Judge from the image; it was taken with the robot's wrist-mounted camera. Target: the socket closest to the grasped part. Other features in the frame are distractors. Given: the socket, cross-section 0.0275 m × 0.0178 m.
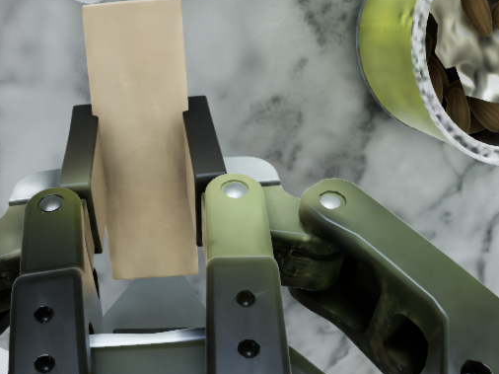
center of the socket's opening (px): x=152, y=342
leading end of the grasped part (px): x=155, y=266
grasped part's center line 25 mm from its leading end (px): x=148, y=186
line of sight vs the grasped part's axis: 62.5°
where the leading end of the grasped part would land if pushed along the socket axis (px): x=161, y=342
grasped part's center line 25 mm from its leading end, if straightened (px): x=150, y=185

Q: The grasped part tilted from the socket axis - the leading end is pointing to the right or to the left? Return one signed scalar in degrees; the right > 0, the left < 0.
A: 1.3

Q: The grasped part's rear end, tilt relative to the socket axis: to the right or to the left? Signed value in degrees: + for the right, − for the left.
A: -1.3

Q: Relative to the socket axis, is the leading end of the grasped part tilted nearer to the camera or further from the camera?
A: further

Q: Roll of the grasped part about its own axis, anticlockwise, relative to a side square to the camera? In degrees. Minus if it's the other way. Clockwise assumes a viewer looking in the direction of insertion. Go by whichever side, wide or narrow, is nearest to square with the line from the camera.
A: -2.9

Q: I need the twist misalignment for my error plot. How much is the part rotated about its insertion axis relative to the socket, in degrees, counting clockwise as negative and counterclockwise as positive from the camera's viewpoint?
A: 2.6°

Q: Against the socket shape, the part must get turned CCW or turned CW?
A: CW
